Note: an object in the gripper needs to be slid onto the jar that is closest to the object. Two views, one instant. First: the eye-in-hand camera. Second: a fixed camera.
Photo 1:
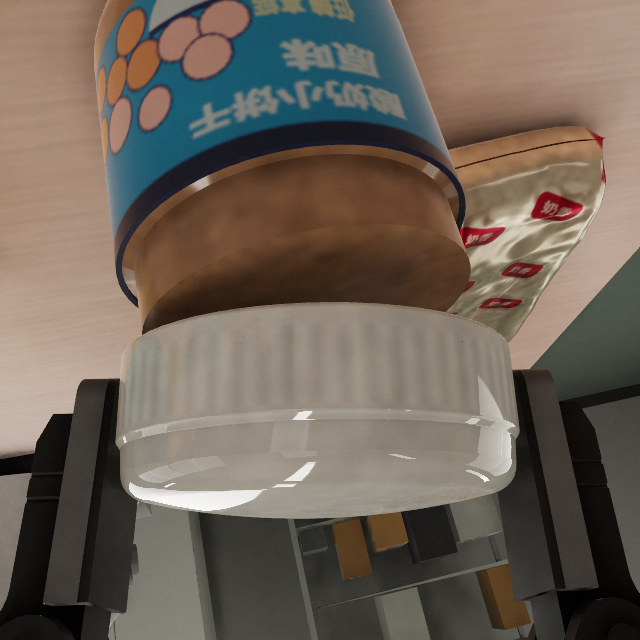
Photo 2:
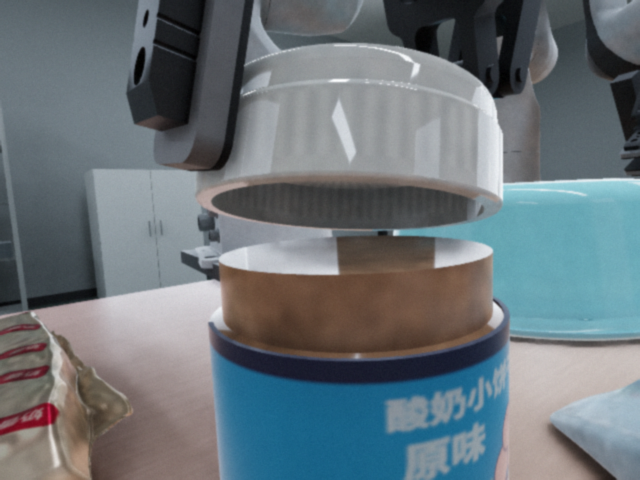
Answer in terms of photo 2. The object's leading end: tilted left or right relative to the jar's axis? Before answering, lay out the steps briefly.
Leading end at (344, 213)
20 mm back along its center line: (347, 134)
If it were straight, that would be at (341, 129)
The difference has a component of 5.7 px right
At about 4.1 px/mm, that's 5.7 / 4.1 = 1.4 mm
Its rear end leans asin(1.4 / 20) = 4° that way, so its leading end points left
Answer: left

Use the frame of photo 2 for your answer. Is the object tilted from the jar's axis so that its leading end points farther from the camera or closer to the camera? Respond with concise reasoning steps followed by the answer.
If it were straight, the object would be seen about 88° from end-on
It's seen about 99° from end-on
Its rear end leans 99 - 88 = 11° farther from the camera, so its leading end points closer to the camera
Answer: closer

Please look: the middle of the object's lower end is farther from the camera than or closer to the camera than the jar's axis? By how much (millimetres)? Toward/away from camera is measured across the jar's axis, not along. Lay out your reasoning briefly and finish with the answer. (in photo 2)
Photo 2: leading end at (344, 213), jar at (351, 248)
Photo 1: leading end at (316, 364), jar at (310, 317)
Let g be the gap along the axis, d the offset away from photo 2's camera, and s the offset to the right in photo 2
s ≈ -1.4 mm
In photo 2 it looks 8.7 mm out along the axis: 0.99 g + 0.13 d = 8.7
In photo 1 it looks -1.0 mm across the axis (right is positive): -0.76 d - 0.65 s = -1.0
Solving: g = 8.5 mm, d = 2.5 mm
Answer: 2.5 mm farther
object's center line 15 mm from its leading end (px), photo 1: (318, 445)
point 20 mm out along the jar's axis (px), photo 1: (334, 418)
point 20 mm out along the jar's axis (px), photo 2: (348, 164)
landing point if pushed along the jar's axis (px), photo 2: (345, 247)
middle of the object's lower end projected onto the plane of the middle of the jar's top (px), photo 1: (306, 324)
